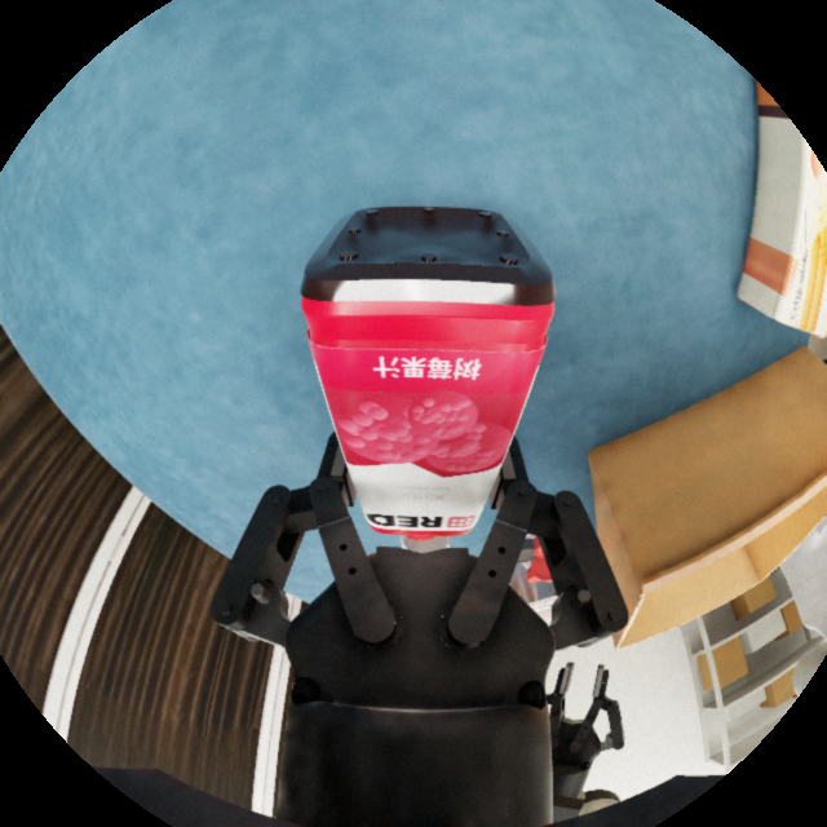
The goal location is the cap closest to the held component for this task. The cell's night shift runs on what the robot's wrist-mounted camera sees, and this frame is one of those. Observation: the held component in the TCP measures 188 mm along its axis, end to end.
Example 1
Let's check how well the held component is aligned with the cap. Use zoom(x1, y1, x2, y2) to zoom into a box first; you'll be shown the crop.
zoom(310, 370, 550, 610)
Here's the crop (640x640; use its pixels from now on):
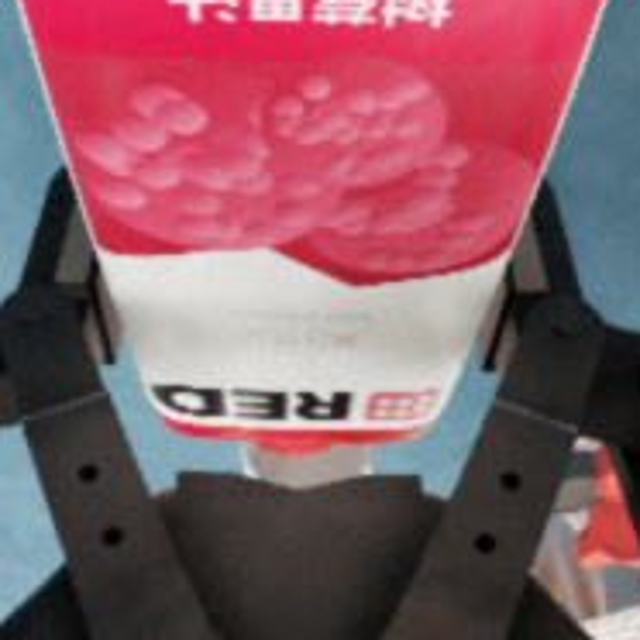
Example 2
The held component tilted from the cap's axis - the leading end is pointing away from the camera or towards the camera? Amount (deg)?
Away, 11°
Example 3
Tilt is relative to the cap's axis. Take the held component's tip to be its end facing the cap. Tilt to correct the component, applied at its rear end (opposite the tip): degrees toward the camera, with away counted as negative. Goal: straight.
-11°
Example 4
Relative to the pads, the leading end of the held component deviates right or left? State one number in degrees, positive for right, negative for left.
0
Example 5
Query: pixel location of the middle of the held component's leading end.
[295, 397]
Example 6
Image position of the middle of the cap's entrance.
[309, 435]
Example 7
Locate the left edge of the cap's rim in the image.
[245, 432]
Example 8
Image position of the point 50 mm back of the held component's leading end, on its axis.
[298, 311]
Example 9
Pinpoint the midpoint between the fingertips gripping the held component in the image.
[302, 177]
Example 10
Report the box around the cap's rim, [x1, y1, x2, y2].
[246, 385, 371, 491]
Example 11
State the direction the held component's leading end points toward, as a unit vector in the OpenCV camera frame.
[0.01, 0.64, 0.77]
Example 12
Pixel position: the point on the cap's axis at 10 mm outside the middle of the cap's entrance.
[310, 417]
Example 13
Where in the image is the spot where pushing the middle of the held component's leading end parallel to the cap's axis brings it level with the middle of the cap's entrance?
[294, 435]
